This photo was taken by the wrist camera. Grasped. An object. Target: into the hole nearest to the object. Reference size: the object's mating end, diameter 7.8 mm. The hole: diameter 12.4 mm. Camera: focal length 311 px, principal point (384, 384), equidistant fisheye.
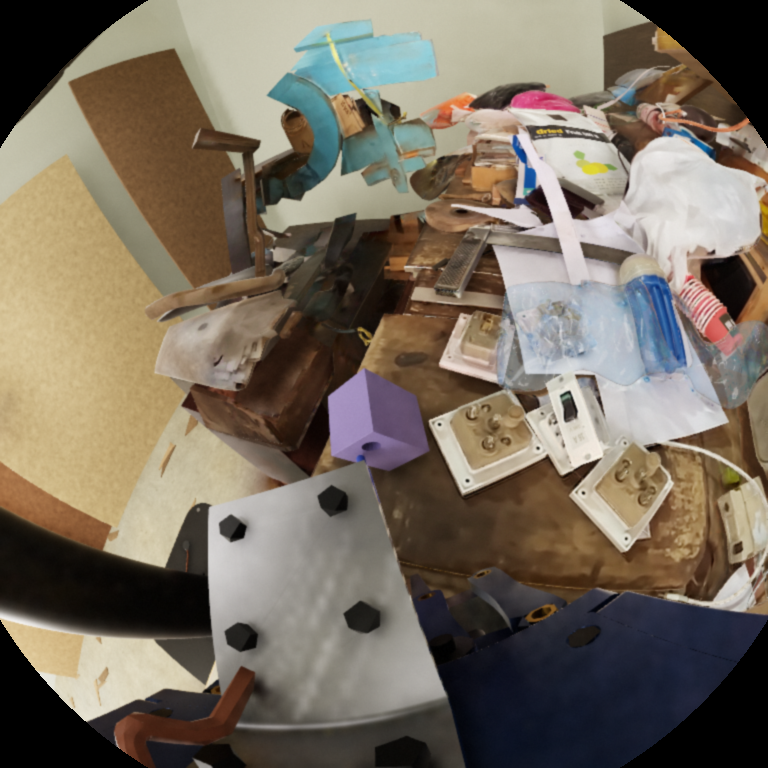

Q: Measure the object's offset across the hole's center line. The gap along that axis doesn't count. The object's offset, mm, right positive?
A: -8.1 mm
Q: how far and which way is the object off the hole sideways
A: 8.1 mm left
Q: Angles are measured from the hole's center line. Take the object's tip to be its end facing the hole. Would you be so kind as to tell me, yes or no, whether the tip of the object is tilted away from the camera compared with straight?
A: Yes
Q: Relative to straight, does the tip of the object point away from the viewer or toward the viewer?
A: away
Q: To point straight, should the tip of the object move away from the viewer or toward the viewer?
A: toward
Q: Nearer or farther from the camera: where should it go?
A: nearer
